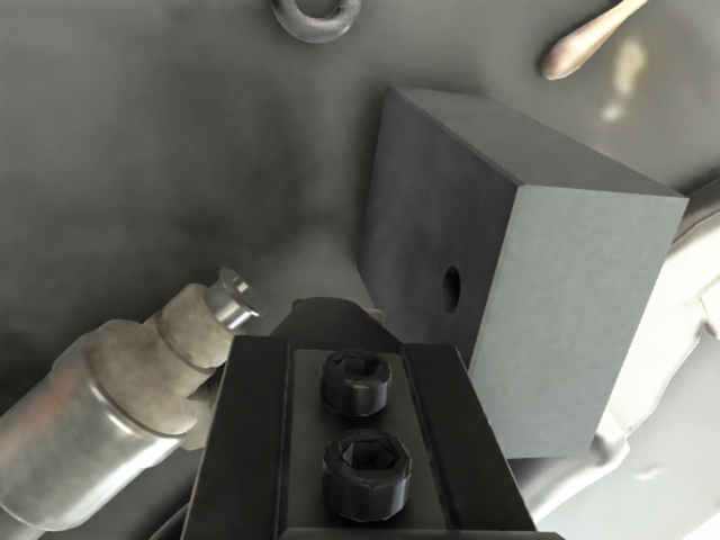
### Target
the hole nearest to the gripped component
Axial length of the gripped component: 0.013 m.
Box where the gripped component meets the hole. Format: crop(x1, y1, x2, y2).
crop(350, 190, 530, 370)
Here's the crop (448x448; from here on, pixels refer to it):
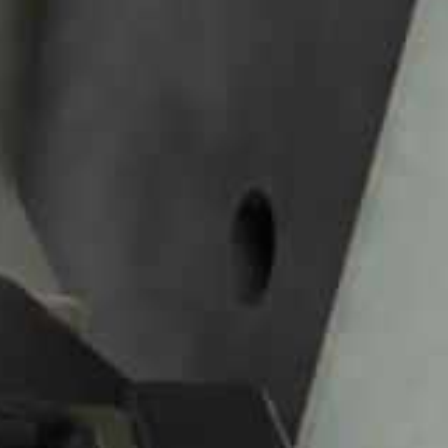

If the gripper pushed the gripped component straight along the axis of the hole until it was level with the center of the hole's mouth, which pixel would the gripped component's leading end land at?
(131, 333)

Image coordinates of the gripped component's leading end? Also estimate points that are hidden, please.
(85, 333)

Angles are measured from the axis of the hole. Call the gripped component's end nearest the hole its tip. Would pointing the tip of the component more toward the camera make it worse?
Yes

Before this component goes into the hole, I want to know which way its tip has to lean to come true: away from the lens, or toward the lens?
Away from the lens

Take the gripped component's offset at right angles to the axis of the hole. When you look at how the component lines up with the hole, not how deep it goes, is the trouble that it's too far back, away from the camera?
Yes
